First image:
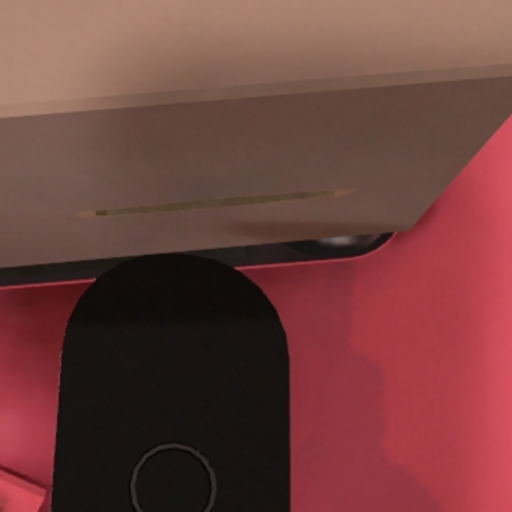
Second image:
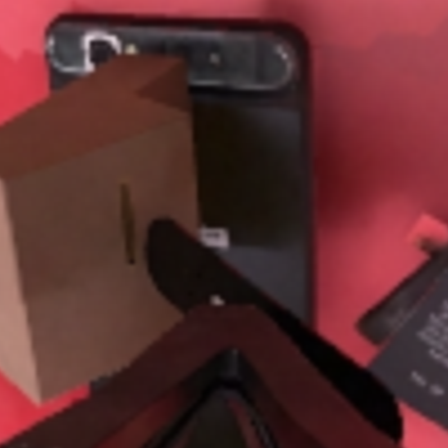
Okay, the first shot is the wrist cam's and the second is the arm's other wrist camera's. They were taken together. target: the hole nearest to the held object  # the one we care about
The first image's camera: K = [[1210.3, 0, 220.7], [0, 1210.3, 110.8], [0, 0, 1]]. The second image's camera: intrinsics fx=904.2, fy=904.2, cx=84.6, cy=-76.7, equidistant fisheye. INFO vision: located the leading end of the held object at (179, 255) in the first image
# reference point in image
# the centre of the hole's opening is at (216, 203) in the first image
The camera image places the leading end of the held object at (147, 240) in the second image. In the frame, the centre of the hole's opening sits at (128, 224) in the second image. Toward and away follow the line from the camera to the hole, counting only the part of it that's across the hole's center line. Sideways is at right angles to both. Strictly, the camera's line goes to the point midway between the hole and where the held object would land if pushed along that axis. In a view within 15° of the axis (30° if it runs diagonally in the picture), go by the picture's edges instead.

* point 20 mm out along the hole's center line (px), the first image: (243, 467)
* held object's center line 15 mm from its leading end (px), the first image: (173, 450)
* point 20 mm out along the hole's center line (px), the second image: (190, 257)
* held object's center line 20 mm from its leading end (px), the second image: (202, 287)
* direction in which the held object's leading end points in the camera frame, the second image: [-0.47, -0.19, 0.86]
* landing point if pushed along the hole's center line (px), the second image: (137, 234)
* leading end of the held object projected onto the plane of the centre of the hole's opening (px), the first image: (175, 212)
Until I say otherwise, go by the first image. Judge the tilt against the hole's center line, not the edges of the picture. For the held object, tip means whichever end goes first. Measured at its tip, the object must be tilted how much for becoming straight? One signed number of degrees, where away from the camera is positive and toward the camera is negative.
-6°
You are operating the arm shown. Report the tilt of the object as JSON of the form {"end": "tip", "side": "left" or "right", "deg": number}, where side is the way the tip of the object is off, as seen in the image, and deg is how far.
{"end": "tip", "side": "right", "deg": 7}
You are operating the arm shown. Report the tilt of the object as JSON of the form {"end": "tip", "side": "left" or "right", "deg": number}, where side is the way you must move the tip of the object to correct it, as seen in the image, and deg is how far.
{"end": "tip", "side": "left", "deg": 7}
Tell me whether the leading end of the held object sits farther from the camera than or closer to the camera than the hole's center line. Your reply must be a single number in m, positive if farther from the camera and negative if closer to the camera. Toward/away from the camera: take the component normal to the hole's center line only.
0.0019
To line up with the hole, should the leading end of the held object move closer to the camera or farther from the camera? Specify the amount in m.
closer, 0.0019 m
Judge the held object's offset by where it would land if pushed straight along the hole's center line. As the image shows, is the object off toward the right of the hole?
No
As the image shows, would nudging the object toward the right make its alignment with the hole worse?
No
